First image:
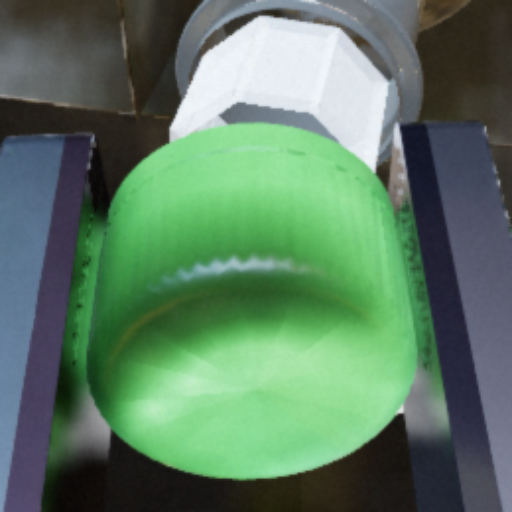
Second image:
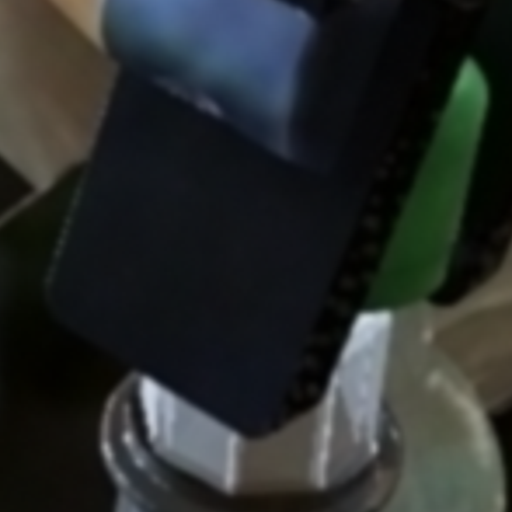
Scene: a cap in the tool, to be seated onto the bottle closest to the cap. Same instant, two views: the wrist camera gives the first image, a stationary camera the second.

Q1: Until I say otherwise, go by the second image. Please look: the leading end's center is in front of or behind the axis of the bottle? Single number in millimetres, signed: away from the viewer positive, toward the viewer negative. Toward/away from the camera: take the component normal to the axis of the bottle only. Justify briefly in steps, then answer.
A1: The second image: leading end at [289, 241], bottle at [268, 295]
The first image: leading end at [252, 237], bottle at [269, 178]
Let g be the gap along the axis, d the offset away from the second image's camera, and s the offset to the right in the second image
s ≈ 1.3 mm
In the second image it looks 4.6 mm out along the axis: 0.8 g + 0.6 d = 4.6
In the first image it looks 5.4 mm out along the axis: 0.65 g - 0.5 d + 0.57 s = 5.4
Solving: g = 6.4 mm, d = -0.9 mm
=> -0.9
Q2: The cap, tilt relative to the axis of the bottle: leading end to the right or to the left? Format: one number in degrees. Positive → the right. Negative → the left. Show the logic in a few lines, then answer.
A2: Leading end at [289, 241]
10 mm back along its center line: [314, 127]
If it were straight, that would be at [300, 137]
The difference has a component of 12.1 px to the right
At about 12.73 px/mm, that's 12.1 / 12.73 = 1.0 mm
Its rear end leans asin(1.0 / 10) = 6° that way, so its leading end points to the left
=> -6
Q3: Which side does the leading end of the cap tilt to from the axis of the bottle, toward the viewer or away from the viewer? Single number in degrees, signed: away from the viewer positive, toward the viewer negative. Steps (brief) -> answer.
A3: Leading end at [289, 241]
10 mm back along its center line: [314, 127]
If it were straight, that would be at [300, 137]
The difference has a component of 13.8 px away from the viewer
At about 7.01 px/mm, that's 13.8 / 7.01 = 2.0 mm
Its rear end leans asin(2.0 / 10) = 12° that way, so its leading end points toward the viewer
=> -12
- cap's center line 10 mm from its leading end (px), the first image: [254, 320]
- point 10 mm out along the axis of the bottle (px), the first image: [247, 251]
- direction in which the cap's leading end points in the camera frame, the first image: [-0.09, -0.58, 0.81]
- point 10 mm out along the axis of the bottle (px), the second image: [278, 197]
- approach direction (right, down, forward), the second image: [-0.04, 0.75, 0.66]
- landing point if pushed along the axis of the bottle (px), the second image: [282, 304]
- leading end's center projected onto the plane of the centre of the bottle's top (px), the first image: [267, 191]
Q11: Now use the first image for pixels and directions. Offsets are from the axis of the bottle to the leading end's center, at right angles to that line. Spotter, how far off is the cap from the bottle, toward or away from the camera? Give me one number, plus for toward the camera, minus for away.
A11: -1.6 mm
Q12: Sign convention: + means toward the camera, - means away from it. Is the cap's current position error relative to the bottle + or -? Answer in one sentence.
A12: The error is -.
